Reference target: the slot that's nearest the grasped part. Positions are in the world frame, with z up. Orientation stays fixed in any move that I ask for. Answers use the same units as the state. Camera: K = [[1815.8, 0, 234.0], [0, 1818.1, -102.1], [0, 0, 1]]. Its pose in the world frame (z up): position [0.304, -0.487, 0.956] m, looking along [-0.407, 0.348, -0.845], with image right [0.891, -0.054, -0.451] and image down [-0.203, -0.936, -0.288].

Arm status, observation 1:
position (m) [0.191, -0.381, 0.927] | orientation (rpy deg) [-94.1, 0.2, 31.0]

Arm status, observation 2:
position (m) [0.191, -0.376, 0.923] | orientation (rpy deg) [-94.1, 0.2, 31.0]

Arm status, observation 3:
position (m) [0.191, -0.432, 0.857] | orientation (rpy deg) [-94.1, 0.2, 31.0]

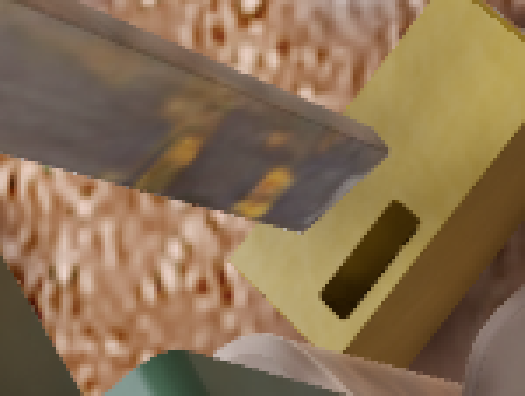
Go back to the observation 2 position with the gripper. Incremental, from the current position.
[0.000, 0.056, 0.066]
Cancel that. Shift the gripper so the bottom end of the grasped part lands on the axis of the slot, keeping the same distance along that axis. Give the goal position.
[0.192, -0.444, 0.857]
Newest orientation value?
[-94.1, 0.2, 31.0]
